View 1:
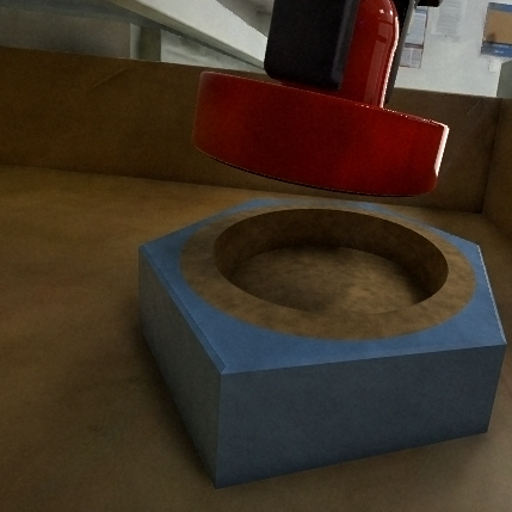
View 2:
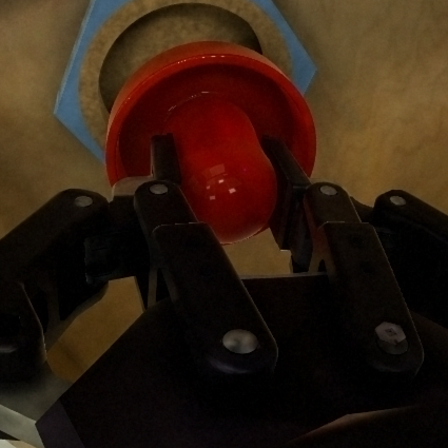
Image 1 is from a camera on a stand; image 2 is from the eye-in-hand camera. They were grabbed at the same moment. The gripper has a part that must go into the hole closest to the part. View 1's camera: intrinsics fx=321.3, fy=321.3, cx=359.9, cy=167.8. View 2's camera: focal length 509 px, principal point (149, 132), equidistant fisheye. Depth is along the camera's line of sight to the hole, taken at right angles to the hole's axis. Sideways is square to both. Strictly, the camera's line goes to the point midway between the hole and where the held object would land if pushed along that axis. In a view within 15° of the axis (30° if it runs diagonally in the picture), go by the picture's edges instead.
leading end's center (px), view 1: (319, 162)
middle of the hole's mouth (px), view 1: (334, 244)
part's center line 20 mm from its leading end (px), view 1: (331, 100)
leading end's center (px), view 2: (206, 136)
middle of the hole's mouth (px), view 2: (188, 91)
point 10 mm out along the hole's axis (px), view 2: (192, 100)
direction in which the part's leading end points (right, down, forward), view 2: [-0.03, -0.39, 0.92]
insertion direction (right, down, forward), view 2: [-0.08, -0.46, 0.88]
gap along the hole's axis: 27.5 mm
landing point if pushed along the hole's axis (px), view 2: (194, 106)
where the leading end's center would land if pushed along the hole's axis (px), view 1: (311, 241)
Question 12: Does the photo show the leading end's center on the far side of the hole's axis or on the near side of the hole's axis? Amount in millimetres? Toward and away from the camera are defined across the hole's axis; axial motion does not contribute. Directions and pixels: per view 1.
far side, 0.7 mm
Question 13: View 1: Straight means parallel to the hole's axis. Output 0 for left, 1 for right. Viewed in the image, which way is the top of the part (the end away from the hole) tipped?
1
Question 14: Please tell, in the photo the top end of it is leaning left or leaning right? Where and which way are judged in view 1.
right
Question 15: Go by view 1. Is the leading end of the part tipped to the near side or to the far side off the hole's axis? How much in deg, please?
0 deg
